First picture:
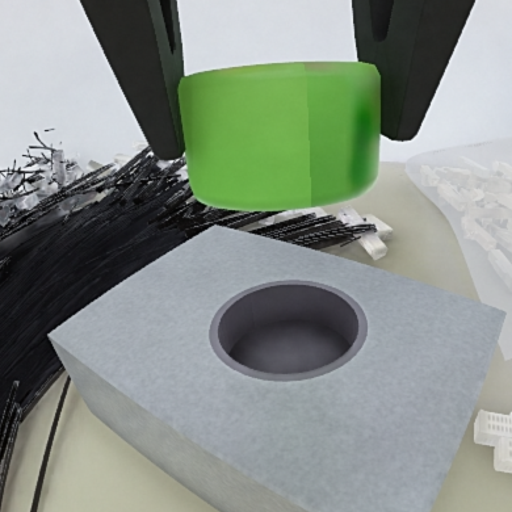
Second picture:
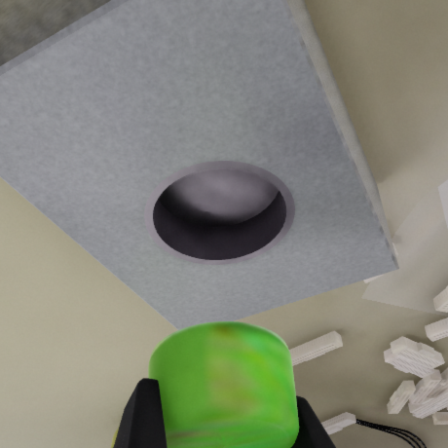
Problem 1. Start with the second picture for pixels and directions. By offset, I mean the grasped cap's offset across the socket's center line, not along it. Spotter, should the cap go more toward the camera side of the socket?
Yes

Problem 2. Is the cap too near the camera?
No

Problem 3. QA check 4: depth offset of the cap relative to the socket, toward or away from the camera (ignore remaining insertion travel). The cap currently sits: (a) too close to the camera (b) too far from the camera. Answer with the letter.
b

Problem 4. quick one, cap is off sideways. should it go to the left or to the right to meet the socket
to the right

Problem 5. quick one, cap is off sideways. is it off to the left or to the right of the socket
to the left

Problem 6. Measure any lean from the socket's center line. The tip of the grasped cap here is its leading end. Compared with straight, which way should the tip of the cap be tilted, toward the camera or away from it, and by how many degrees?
Toward the camera, 2°

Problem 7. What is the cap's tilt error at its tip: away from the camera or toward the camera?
The tip is off by 2° away from the camera.
